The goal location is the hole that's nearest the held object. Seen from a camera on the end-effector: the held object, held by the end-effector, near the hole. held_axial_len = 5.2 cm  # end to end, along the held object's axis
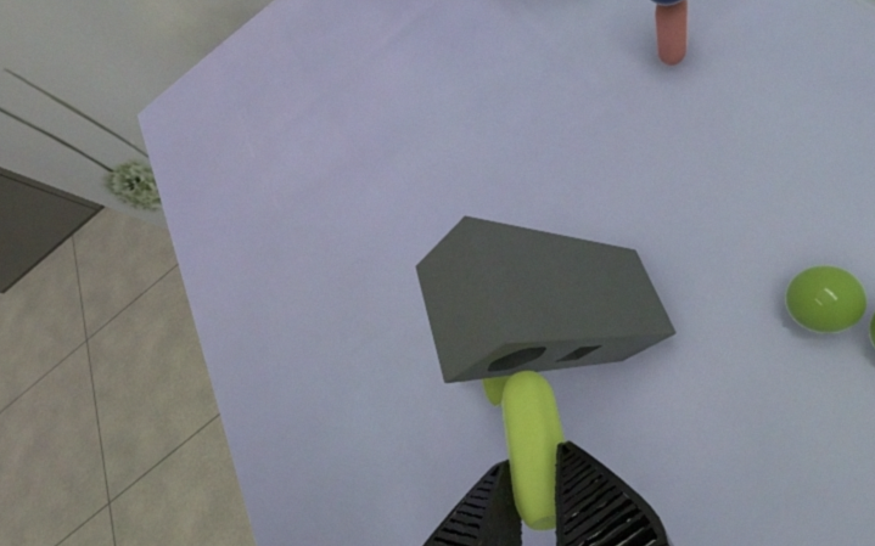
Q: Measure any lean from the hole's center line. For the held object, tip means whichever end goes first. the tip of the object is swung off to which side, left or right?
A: right
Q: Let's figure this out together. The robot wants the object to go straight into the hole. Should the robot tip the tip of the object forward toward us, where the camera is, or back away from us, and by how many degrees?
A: Forward toward us, 21.9 degrees.
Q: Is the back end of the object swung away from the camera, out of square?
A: No
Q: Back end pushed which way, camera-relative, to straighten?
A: Away from the camera.
